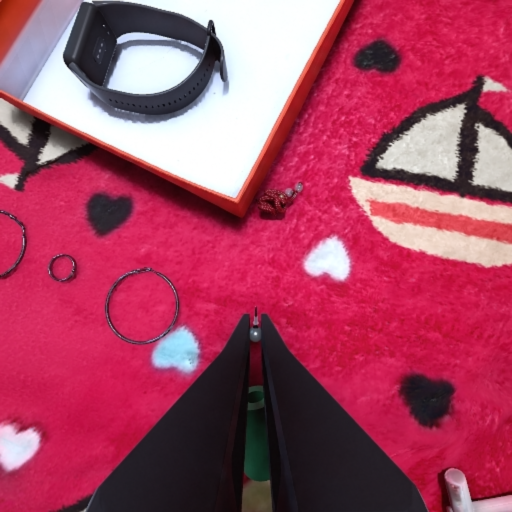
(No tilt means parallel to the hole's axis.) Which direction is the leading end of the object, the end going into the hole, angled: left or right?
left
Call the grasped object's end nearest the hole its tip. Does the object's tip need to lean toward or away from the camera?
It needs to lean toward the camera.
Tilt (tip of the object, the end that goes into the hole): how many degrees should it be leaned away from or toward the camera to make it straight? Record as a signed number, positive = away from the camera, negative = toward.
-14°
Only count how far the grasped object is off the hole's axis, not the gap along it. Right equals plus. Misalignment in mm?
4 mm
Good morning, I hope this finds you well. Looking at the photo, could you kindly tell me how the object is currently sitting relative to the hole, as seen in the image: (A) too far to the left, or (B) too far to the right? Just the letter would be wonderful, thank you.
B
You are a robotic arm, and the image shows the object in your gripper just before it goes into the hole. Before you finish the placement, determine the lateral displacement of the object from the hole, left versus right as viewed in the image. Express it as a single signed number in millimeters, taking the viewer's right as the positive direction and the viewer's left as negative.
+4 mm
